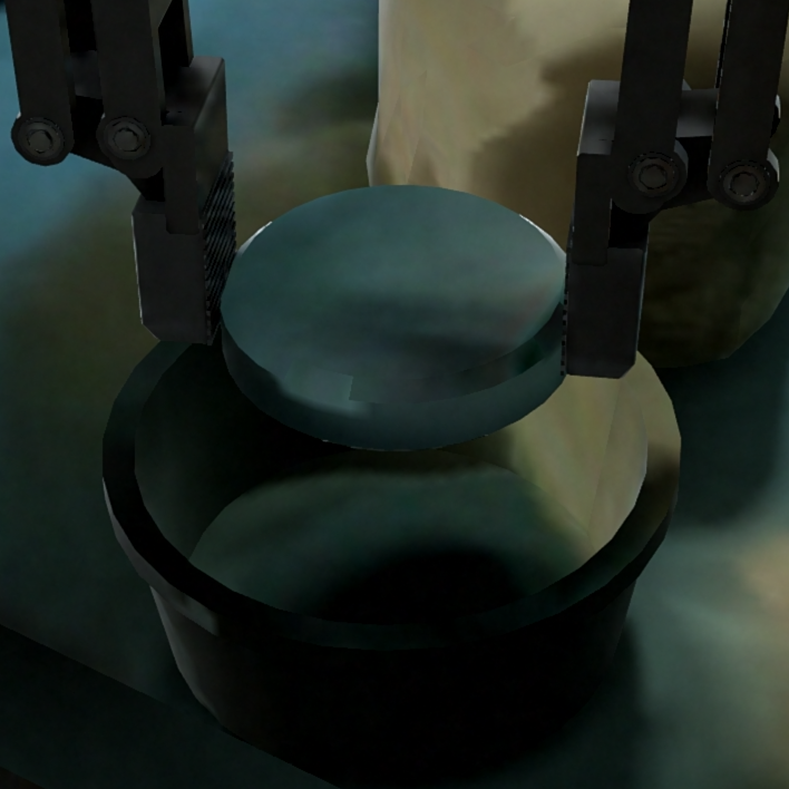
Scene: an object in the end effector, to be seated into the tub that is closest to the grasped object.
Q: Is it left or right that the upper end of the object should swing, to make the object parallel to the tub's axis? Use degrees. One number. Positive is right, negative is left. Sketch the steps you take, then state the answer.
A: Lower end at (398, 347)
10 mm back along its center line: (398, 283)
If it were straight, that would be at (397, 285)
The difference has a component of 0.4 px right
At about 8.19 px/mm, that's 0.4 / 8.19 = 0.0 mm
Its upper end leans asin(0.0 / 10) = 0° that way
Answer: 0
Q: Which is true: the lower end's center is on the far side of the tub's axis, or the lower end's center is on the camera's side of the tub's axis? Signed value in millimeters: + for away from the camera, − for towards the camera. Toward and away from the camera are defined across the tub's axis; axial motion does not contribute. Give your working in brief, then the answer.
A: Lower end at (398, 347), tub at (388, 438)
Gap along the axis ≈ 8.2 mm
Pushed straight in, it lands at (399, 397)
Its miss has a component of 40.4 px away from the camera
Scale that way ≈ 5.28 px/mm
Offset = 40.4 / 5.28 = 7.7 mm
Answer: 7.7
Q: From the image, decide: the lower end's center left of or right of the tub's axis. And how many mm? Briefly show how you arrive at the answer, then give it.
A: Lower end at (398, 347), tub at (388, 438)
Gap along the axis ≈ 8.2 mm
Pushed straight in, it lands at (399, 397)
Its miss has a component of 12.5 px right
Scale that way ≈ 7.95 px/mm
Offset = 12.5 / 7.95 = 1.6 mm
Answer: right, 1.6 mm
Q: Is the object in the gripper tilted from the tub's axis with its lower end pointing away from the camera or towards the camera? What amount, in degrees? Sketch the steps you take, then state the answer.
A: If it were straight, the object would be seen about 50° from end-on
It's seen about 52° from end-on
Its upper end leans 52 - 50 = 2° away from the camera, so its lower end points towards the camera
Answer: towards, 2°
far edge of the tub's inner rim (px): (385, 278)
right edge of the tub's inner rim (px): (646, 432)
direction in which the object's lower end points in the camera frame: [0.05, 0.78, 0.62]
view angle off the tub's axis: 48°
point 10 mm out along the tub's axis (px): (386, 377)
